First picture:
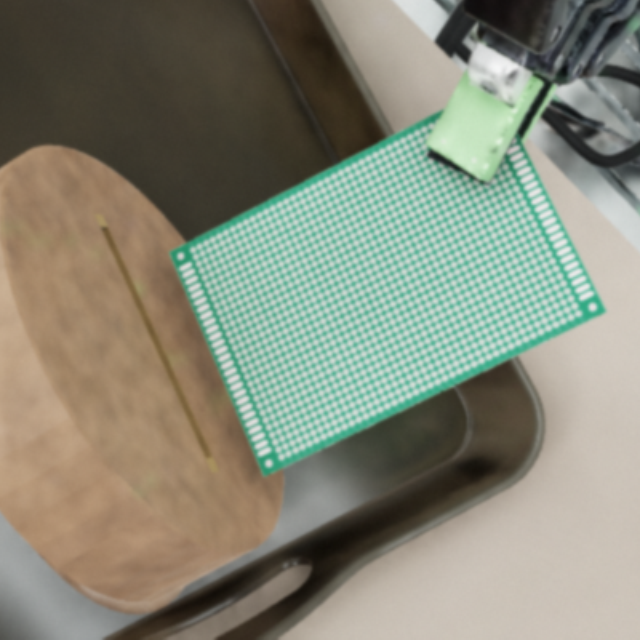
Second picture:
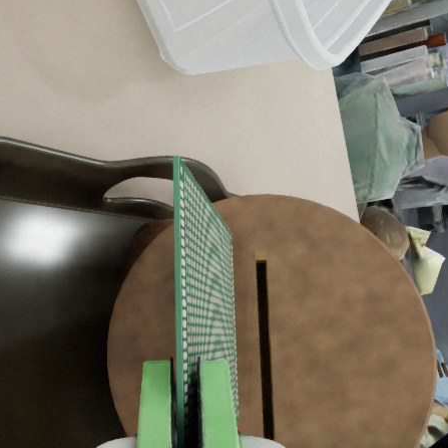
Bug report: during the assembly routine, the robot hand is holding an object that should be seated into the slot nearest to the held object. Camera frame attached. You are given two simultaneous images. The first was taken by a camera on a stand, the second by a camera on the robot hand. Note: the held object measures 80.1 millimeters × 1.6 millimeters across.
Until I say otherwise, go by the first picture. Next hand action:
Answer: Swing the object's tail end 3 degrees toward the top of the picture and 5 degrees toward the viewer, pivoting on its leading end. Move the object 16 mm toward the top of the picture and 10 mm toward the viewer. Then slide it straight in.
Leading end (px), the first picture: x=215, y=362
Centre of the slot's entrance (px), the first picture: x=155, y=339
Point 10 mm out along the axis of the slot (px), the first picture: x=180, y=324
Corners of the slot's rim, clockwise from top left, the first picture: x=100, y=226, x=107, y=227, x=212, y=457, x=206, y=458
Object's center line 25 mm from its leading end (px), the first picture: x=282, y=328
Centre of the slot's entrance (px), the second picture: x=265, y=353
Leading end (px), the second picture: x=233, y=323
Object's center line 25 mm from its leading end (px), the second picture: x=226, y=321
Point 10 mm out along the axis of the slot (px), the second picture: x=266, y=354
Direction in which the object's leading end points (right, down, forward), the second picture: [0.23, 0.21, 0.95]
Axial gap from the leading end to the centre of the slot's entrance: 10 mm
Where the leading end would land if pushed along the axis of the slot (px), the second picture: x=233, y=322
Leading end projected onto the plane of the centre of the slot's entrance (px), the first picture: x=191, y=376
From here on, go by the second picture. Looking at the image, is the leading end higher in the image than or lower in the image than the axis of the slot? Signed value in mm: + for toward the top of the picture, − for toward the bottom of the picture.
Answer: 13
